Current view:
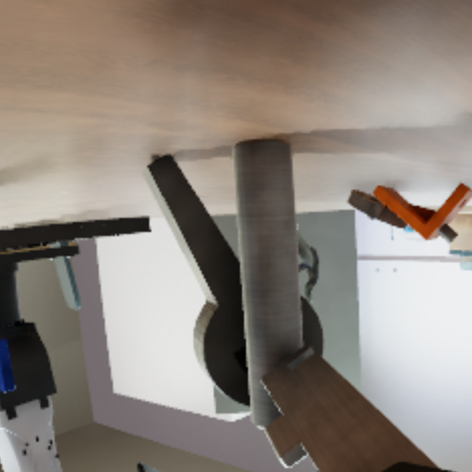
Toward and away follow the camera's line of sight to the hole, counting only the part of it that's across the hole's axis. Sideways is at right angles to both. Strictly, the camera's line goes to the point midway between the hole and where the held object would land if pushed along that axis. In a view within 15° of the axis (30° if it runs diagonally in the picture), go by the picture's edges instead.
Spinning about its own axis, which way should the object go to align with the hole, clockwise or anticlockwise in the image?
It should go clockwise.
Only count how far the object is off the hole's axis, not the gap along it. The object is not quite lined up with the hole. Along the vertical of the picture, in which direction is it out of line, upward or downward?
Downward
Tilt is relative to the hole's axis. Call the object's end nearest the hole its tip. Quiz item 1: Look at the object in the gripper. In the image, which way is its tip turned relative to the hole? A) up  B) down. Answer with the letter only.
A
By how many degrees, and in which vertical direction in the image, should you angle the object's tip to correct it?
7° down
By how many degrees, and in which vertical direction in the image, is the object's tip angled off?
7° up
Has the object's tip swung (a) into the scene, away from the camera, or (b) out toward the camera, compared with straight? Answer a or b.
a
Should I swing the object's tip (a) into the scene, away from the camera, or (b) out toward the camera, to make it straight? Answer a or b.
b
